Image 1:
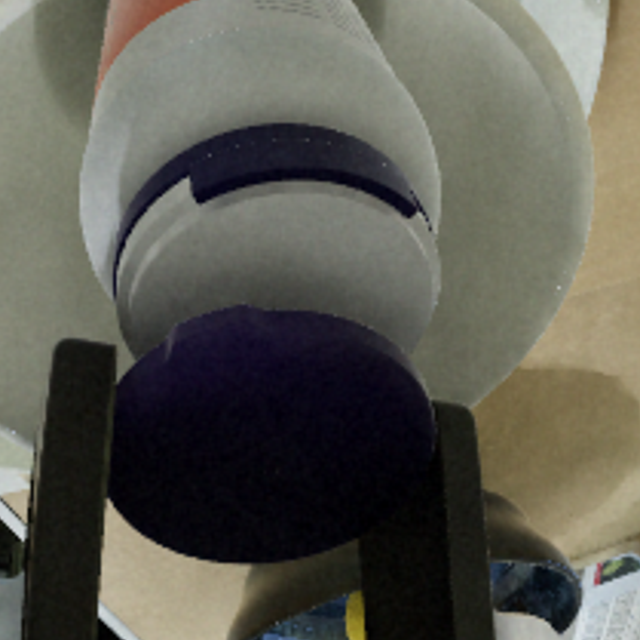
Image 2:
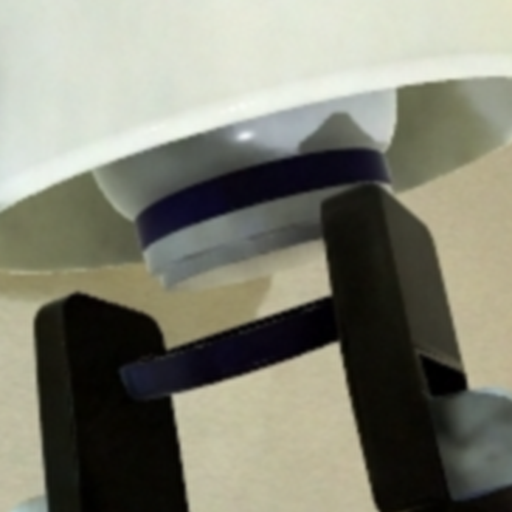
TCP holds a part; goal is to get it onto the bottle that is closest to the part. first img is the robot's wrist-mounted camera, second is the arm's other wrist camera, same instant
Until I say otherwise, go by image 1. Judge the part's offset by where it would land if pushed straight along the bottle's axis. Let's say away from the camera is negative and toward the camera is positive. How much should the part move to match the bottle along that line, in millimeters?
+9.9 mm
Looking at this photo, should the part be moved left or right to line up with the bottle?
It should be moved right.
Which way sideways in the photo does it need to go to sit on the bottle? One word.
right
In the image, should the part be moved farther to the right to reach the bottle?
Yes
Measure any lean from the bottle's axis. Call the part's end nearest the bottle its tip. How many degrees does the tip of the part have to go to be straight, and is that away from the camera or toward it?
5°, toward the camera
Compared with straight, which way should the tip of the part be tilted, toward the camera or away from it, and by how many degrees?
Toward the camera, 5°
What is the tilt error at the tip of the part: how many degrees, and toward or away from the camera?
5° away from the camera
